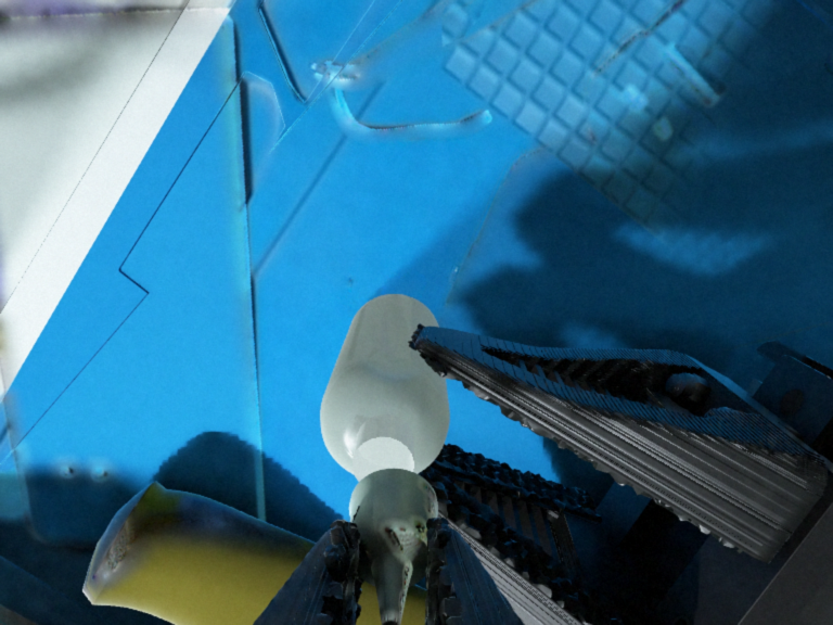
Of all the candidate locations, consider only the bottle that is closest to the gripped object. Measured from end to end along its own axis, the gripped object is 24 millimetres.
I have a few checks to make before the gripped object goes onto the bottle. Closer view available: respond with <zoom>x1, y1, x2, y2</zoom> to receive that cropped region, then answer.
<zoom>230, 315, 540, 625</zoom>
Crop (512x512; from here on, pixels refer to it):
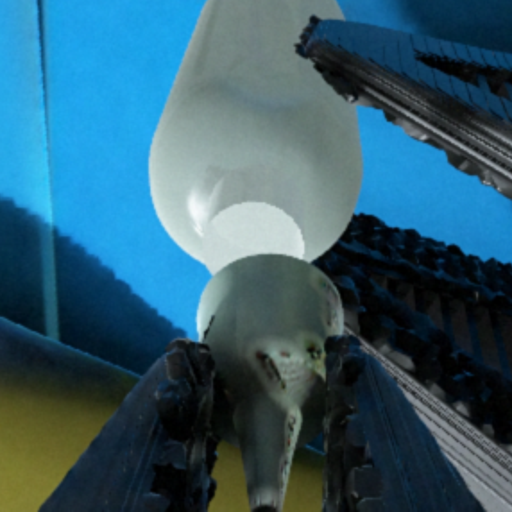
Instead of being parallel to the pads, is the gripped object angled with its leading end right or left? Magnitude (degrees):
0°
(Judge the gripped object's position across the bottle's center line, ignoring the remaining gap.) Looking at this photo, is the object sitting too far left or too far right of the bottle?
It's sitting too far right.
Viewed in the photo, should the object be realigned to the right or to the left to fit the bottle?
Left
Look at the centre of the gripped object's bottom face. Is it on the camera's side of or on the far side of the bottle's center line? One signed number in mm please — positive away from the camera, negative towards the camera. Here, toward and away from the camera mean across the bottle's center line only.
4.4
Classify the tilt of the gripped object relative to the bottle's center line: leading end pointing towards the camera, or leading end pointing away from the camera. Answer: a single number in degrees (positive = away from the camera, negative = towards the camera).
-8
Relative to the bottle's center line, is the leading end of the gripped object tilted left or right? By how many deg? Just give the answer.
1° left
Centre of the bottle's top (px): (252, 248)
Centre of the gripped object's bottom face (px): (270, 312)
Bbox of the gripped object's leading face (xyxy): [198, 252, 343, 369]
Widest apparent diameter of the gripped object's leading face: 145 px
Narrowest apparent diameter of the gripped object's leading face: 116 px
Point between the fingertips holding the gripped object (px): (268, 398)
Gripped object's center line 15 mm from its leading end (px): (267, 428)
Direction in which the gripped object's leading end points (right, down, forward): [-0.01, -0.39, 0.92]
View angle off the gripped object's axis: 40°
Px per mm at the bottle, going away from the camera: 8.5
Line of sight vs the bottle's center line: 29°
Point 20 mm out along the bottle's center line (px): (241, 365)
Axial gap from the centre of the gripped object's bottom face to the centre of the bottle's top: 4.8 mm
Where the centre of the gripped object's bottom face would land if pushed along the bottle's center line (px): (272, 287)
